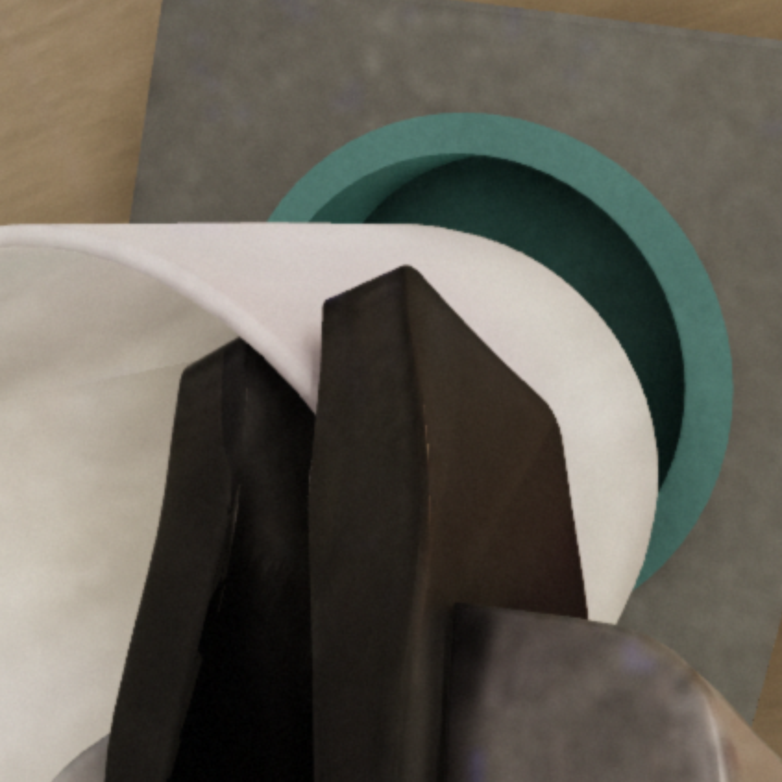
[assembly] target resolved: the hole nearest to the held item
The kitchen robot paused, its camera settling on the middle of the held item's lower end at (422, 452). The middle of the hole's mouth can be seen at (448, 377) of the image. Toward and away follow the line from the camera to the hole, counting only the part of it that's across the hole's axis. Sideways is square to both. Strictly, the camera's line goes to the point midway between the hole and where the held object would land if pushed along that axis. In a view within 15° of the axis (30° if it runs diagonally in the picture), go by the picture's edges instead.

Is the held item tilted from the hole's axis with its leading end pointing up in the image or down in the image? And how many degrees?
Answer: 0°

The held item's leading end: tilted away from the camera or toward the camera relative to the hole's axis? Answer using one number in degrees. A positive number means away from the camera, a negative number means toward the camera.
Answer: 0
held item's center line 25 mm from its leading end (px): (348, 498)
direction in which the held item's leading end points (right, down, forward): [0.53, -0.07, 0.85]
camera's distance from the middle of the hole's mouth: 17.7 cm

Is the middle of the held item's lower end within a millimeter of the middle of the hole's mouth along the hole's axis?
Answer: no
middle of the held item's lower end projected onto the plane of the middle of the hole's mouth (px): (458, 430)
